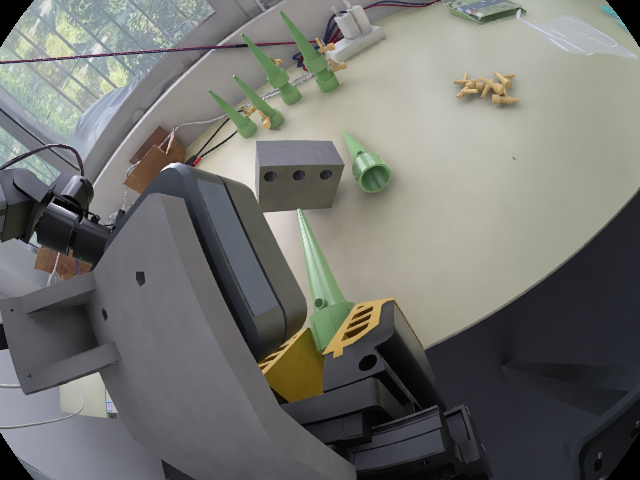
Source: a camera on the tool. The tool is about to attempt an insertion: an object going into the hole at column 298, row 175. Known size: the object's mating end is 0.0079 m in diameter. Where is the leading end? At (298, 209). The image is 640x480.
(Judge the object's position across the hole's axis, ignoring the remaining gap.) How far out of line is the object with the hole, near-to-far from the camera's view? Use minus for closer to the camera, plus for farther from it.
+10.0 mm

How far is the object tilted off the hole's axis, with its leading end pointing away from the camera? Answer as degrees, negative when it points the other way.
-1

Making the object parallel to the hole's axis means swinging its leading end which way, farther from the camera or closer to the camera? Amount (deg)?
Farther, 1 degree

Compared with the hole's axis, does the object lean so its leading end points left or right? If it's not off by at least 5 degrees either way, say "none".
none

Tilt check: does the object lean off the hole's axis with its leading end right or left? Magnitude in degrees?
Left, 1 degree
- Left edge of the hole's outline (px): (292, 177)
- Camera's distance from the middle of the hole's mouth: 20.6 cm
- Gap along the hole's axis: 25.7 mm
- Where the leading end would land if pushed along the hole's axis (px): (292, 187)
